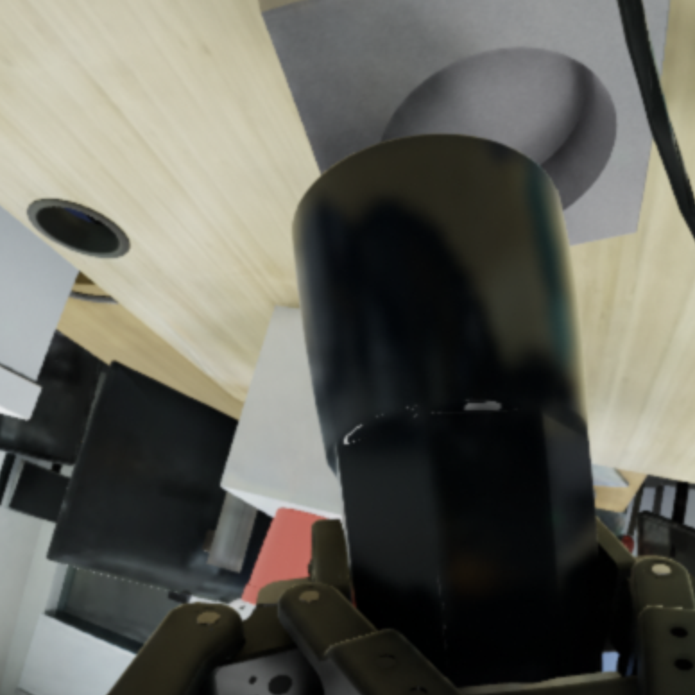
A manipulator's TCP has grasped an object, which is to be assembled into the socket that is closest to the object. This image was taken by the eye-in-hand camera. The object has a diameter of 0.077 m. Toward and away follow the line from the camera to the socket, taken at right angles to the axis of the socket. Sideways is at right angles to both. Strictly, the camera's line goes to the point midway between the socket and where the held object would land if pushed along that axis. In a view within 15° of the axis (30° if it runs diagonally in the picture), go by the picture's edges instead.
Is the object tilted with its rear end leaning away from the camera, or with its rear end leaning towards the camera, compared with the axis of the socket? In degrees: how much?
away, 3°
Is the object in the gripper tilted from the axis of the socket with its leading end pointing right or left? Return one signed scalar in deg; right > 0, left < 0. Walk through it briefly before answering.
Leading end at [427, 229]
50 mm back along its center line: [450, 386]
If it were straight, that would be at [475, 374]
The difference has a component of 29.3 px left
At about 4.0 px/mm, that's 29.3 / 4.0 = 7.3 mm
Its rear end leans asin(7.3 / 50) = 8° that way, so its leading end points right
Answer: 8
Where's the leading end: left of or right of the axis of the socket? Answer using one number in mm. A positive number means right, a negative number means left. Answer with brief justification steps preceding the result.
Leading end at [427, 229], socket at [501, 153]
Gap along the axis ≈ 24.3 mm
Pushed straight in, it lands at [408, 175]
Its miss has a component of 94.2 px left
Scale that way ≈ 3.2 px/mm
Offset = 94.2 / 3.2 = 29.4 mm
Answer: -29.4
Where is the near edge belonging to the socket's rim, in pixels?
[465, 57]
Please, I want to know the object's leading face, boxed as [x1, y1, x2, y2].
[291, 131, 560, 301]
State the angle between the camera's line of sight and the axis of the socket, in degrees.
44°
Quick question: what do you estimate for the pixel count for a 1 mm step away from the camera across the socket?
2.3
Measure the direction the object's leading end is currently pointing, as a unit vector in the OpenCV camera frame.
[-0.05, -0.95, 0.32]
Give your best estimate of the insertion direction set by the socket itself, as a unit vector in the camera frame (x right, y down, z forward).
[-0.16, -0.90, 0.41]
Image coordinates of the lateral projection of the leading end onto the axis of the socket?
[527, 205]
